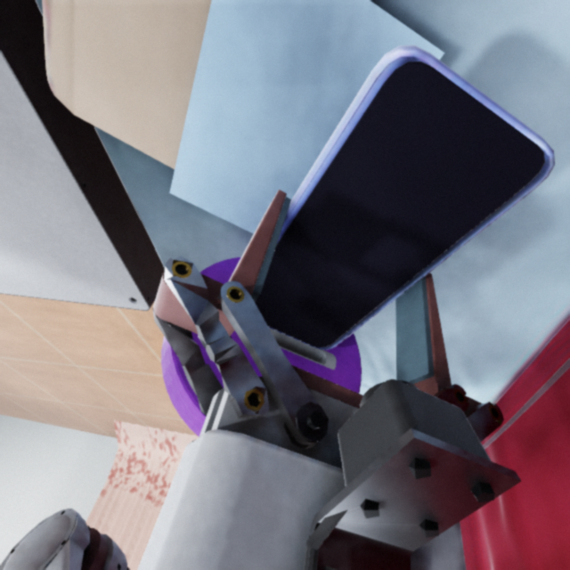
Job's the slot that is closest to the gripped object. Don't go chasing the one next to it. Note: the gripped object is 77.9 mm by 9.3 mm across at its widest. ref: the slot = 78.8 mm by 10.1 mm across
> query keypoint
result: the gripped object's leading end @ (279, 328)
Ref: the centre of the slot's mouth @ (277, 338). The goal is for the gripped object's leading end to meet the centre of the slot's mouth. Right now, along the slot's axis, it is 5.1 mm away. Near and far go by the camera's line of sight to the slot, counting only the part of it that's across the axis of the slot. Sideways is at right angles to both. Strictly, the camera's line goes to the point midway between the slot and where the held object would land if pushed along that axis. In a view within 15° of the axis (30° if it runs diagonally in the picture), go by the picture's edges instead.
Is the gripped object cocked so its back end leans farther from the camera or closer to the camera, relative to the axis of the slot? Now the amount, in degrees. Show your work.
If it were straight, the gripped object would be seen about 38° from end-on
It's seen about 40° from end-on
Its back end leans 40 - 38 = 2° farther from the camera, so its leading end points closer to the camera
Final answer: farther, 2°
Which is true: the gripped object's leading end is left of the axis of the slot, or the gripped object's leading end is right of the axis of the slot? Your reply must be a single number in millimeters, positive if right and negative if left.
-3.5
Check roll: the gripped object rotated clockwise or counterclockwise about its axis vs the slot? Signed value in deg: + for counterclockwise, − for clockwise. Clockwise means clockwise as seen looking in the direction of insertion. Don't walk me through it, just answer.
-1
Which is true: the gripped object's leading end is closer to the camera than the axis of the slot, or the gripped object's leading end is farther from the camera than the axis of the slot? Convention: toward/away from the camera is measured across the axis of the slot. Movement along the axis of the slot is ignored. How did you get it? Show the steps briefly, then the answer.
Leading end at (279, 328), slot at (277, 338)
Gap along the axis ≈ 5.1 mm
Pushed straight in, it lands at (276, 331)
Its miss has a component of 4.3 px farther from the camera
Scale that way ≈ 1.17 px/mm
Offset = 4.3 / 1.17 = 3.7 mm
Final answer: farther
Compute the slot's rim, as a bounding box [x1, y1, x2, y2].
[222, 311, 326, 364]
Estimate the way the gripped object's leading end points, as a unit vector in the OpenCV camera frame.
[-0.45, 0.57, 0.68]
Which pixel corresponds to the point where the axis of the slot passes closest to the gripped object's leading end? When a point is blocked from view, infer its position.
(280, 334)
